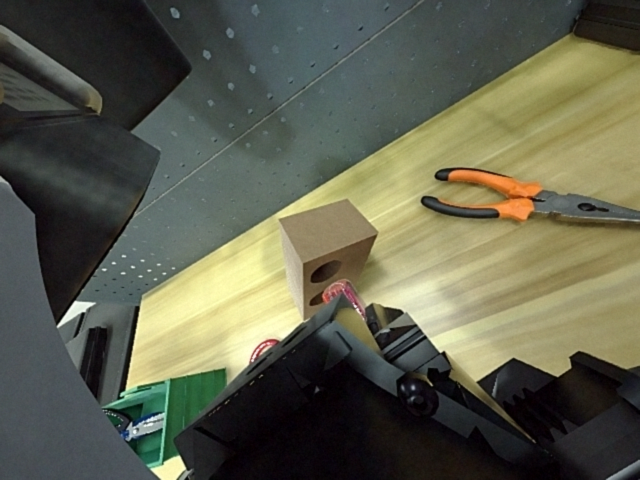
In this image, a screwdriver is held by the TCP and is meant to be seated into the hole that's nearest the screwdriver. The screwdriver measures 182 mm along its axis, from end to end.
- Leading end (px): [334, 287]
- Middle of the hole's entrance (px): [326, 272]
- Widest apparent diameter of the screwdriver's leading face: 30 px
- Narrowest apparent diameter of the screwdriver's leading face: 11 px
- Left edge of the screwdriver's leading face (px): [322, 295]
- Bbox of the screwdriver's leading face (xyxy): [321, 277, 347, 296]
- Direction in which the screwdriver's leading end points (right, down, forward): [-0.47, -0.69, 0.56]
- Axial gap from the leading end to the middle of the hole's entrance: 13.8 mm
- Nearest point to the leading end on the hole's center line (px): [335, 287]
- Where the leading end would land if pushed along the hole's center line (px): [325, 271]
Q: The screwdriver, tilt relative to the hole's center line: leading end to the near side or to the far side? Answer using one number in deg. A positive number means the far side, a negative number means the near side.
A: 0
